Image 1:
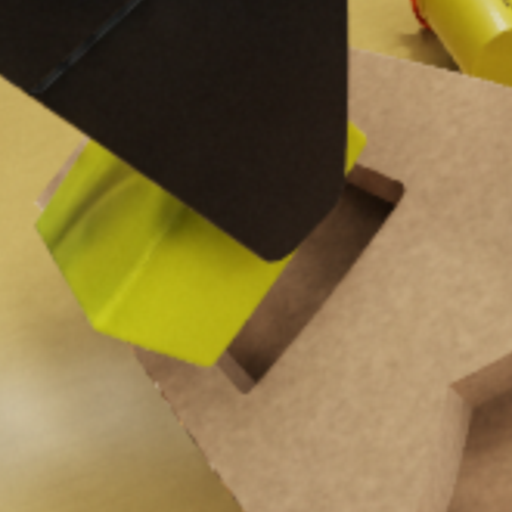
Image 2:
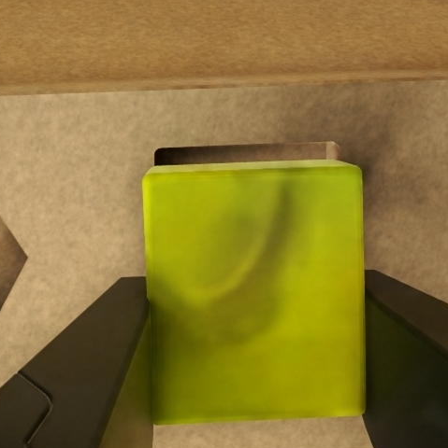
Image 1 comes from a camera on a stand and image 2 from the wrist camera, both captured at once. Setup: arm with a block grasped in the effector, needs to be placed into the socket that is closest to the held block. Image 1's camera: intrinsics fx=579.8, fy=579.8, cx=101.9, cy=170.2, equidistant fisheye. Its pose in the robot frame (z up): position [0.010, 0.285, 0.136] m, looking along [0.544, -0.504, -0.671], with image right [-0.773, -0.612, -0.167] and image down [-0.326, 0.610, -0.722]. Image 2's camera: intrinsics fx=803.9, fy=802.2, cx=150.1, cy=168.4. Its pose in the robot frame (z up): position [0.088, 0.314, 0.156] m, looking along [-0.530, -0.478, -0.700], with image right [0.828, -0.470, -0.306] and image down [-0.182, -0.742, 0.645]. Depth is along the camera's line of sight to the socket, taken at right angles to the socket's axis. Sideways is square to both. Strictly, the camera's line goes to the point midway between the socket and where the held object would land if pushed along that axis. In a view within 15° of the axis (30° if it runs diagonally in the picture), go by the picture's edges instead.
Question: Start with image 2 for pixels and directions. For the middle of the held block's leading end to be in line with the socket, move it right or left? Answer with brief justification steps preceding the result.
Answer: Leading end at [244, 271], socket at [248, 250]
Gap along the axis ≈ 9.9 mm
Pushed straight in, it lands at [237, 252]
Its miss has a component of 11.0 px left
Scale that way ≈ 6.38 px/mm
Offset = 11.0 / 6.38 = 1.7 mm
Answer: Right

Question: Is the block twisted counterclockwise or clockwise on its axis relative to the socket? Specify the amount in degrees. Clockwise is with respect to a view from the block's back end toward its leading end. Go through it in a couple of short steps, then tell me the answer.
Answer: Across its leading end, its midline runs from [150, 274] to [338, 267]
Matched to the socket, that would run from [150, 274] to [338, 267]
So it's rolled about 0°
Answer: 0 degrees

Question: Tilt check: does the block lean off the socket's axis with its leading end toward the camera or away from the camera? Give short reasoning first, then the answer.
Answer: Leading end at [244, 271]
10 mm back along its center line: [253, 288]
If it were straight, that would be at [252, 293]
The difference has a component of 4.8 px toward the camera
At about 7.2 px/mm, that's 4.8 / 7.2 = 0.7 mm
Its back end leans asin(0.7 / 10) = 4° that way, so its leading end points away from the camera
Answer: Away

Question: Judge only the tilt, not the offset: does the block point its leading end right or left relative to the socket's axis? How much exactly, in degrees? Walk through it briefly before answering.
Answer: Leading end at [244, 271]
10 mm back along its center line: [253, 288]
If it were straight, that would be at [252, 293]
The difference has a component of 2.8 px right
At about 7.55 px/mm, that's 2.8 / 7.55 = 0.4 mm
Its back end leans asin(0.4 / 10) = 2° that way, so its leading end points left
Answer: Left, 2 degrees
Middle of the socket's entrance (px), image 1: [267, 246]
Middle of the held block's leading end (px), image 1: [234, 215]
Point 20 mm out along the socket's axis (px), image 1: [176, 172]
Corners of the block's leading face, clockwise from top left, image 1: [246, 93], [373, 141], [212, 375], [127, 269]
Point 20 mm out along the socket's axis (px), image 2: [265, 291]
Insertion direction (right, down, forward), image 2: [0.01, -0.17, 0.98]
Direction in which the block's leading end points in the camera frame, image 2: [0.00, -0.10, 1.00]
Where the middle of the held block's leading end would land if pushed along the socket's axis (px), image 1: [275, 250]

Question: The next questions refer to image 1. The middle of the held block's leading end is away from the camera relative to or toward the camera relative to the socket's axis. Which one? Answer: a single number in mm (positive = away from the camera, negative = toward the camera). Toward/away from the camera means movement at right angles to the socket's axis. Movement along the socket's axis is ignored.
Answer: -1.7

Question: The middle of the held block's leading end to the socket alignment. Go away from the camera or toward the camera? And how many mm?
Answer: Away, 1.7 mm
